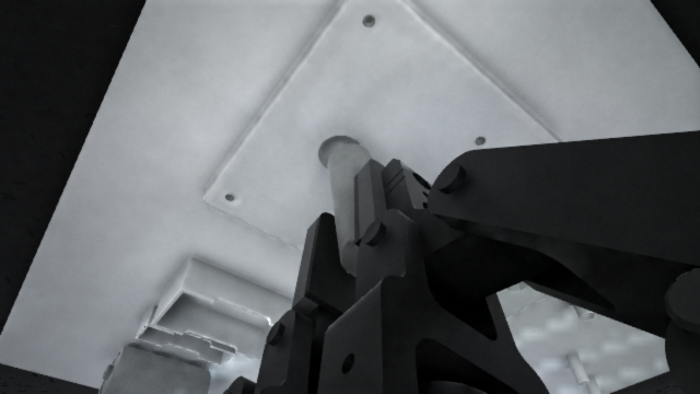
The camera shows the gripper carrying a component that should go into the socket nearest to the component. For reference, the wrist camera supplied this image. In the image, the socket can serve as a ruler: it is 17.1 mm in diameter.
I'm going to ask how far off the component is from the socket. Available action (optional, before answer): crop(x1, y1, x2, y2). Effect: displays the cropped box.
crop(290, 100, 410, 220)
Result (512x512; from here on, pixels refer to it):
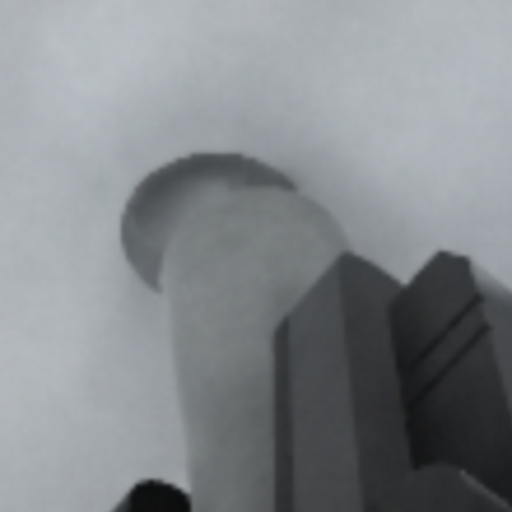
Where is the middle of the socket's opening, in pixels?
(217, 235)
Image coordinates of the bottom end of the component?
(256, 272)
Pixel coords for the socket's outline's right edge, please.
(312, 235)
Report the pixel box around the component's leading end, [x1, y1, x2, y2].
[160, 184, 352, 354]
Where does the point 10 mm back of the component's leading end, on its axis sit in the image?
(271, 333)
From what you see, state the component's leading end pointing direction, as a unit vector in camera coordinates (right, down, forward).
[-0.11, -0.55, 0.83]
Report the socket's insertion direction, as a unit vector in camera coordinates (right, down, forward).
[-0.01, -0.66, 0.75]
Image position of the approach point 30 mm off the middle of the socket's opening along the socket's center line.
(214, 460)
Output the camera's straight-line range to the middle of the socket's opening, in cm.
16.0 cm
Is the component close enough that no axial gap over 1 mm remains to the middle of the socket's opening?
No
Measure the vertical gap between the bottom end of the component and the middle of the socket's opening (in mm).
13
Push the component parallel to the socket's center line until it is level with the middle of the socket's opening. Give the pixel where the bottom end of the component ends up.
(255, 186)
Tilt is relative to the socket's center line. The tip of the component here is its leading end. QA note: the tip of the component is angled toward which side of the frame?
Left
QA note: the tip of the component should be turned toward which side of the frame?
Right
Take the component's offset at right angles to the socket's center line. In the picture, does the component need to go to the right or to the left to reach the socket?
It needs to go to the left.
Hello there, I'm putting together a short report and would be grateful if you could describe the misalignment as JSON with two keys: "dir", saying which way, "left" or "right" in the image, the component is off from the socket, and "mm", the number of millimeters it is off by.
{"dir": "right", "mm": 3}
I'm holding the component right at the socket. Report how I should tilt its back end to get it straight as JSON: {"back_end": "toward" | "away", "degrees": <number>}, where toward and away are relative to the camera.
{"back_end": "away", "degrees": 7.7}
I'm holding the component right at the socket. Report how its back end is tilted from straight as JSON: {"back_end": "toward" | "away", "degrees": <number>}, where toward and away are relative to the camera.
{"back_end": "toward", "degrees": 7.7}
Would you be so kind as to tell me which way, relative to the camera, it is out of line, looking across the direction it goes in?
Toward the camera
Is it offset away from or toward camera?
Toward
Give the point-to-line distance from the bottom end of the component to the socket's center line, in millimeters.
6
